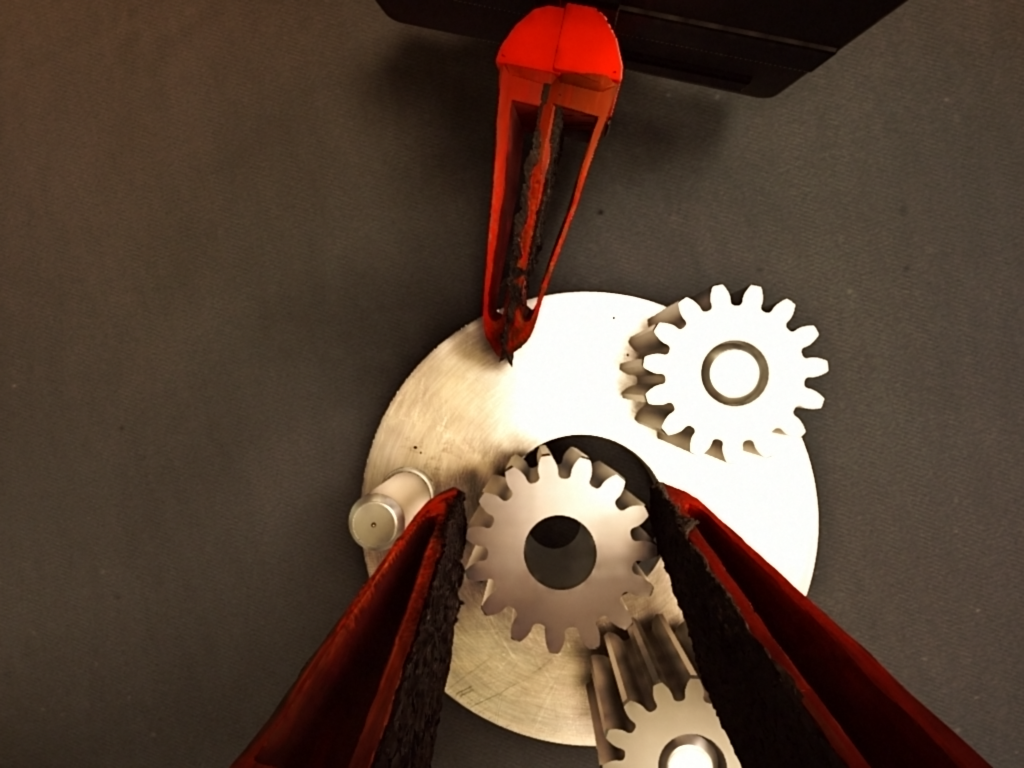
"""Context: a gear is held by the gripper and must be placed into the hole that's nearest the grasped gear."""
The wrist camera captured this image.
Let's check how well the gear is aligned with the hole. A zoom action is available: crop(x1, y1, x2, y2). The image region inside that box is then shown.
crop(320, 270, 770, 720)
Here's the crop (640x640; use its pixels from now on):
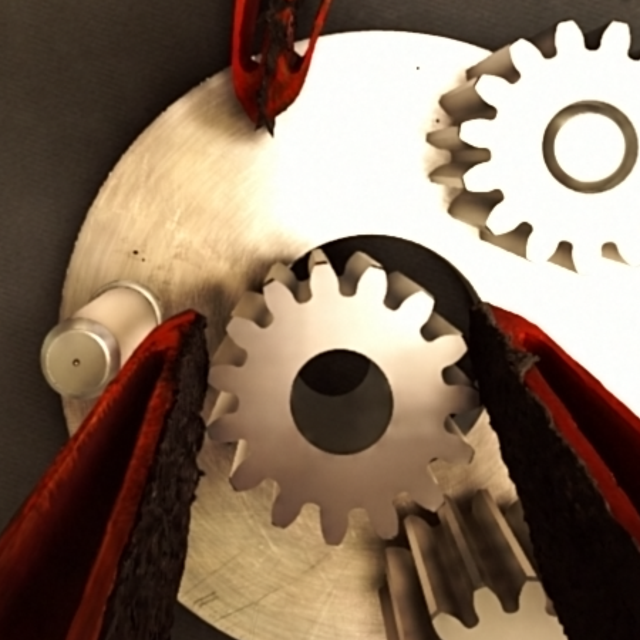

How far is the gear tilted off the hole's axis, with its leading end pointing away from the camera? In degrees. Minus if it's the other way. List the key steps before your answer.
Leading end at (332, 356)
20 mm back along its center line: (338, 389)
If it were straight, that would be at (338, 399)
The difference has a component of 9.5 px nearer to the camera
At about 6.22 px/mm, that's 9.5 / 6.22 = 1.5 mm
Its tail end leans asin(1.5 / 20) = 4° that way, so its leading end points further from the camera
Answer: 4

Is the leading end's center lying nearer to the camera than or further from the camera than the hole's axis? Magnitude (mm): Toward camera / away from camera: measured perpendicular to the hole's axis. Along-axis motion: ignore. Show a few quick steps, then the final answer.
Leading end at (332, 356), hole at (373, 353)
Gap along the axis ≈ 8.3 mm
Pushed straight in, it lands at (330, 342)
Its miss has a component of 21.1 px nearer to the camera
Scale that way ≈ 4.72 px/mm
Offset = 21.1 / 4.72 = 4.5 mm
Answer: Nearer, 4.5 mm

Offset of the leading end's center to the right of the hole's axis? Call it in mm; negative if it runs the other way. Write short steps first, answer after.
Leading end at (332, 356), hole at (373, 353)
Gap along the axis ≈ 8.3 mm
Pushed straight in, it lands at (330, 342)
Its miss has a component of 38.7 px to the left
Scale that way ≈ 4.7 px/mm
Offset = 38.7 / 4.7 = 8.2 mm
Answer: -8.2

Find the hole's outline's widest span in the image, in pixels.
242 px

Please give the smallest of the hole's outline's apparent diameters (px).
235 px

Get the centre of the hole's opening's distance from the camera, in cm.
12.5 cm

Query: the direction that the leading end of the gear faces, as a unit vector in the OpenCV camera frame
[0.05, 0.08, 1.00]
